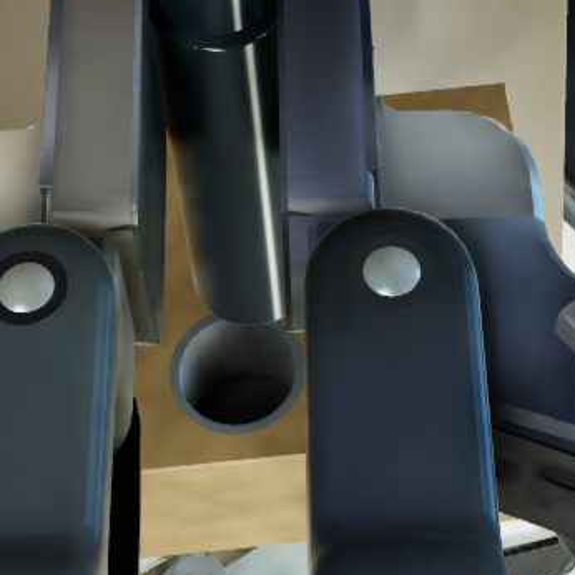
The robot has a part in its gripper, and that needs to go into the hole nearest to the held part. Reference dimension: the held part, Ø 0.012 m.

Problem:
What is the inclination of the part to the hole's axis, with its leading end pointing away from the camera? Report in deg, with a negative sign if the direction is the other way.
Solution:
-3.6
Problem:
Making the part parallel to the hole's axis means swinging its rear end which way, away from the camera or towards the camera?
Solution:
Towards
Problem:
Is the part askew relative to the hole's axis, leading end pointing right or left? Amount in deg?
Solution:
Left, 1.1 deg
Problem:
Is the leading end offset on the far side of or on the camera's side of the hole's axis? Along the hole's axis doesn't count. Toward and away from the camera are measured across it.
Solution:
Camera's side
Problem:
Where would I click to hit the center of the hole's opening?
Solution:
(237, 370)
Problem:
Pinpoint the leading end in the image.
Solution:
(253, 274)
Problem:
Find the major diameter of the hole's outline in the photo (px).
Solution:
117 px
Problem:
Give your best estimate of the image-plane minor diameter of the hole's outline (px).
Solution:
106 px
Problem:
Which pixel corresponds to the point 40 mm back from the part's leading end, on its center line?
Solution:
(219, 12)
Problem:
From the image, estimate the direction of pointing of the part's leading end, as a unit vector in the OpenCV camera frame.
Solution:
[0.05, 0.65, 0.75]
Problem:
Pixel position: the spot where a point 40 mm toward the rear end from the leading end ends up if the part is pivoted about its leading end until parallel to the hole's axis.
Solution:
(215, 37)
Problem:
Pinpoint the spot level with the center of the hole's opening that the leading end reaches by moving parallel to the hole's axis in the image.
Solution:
(274, 406)
